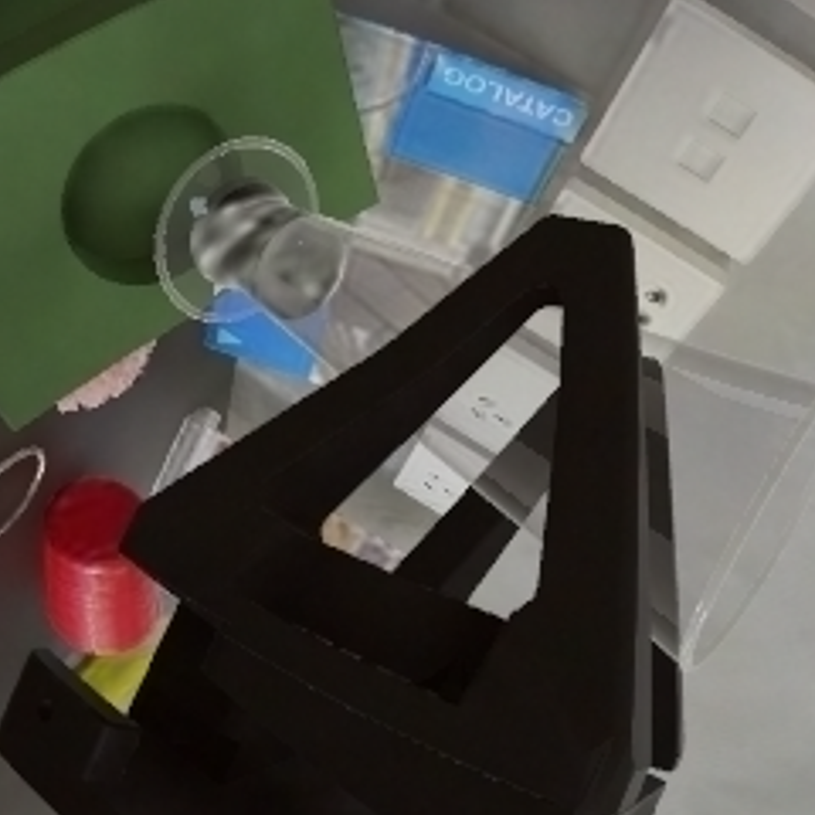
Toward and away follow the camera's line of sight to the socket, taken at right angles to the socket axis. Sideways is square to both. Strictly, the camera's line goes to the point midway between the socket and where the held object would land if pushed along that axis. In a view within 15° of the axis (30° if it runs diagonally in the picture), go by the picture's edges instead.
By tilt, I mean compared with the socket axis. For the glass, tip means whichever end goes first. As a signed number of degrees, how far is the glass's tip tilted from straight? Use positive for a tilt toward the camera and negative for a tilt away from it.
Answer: -1.5°
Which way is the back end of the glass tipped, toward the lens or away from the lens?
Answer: Toward the lens
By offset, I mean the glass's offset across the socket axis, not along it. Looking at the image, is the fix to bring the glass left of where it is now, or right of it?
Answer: The fix is to bring it left.
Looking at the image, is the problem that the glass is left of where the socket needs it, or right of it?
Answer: It's right of it.
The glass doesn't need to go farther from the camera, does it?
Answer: No, it doesn't.
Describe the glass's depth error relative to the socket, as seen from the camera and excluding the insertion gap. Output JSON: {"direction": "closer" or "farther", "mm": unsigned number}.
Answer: {"direction": "farther", "mm": 12}
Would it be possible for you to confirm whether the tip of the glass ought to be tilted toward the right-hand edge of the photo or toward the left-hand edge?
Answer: It ought to be tilted toward the right-hand edge.
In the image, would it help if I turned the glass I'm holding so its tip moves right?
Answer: Yes
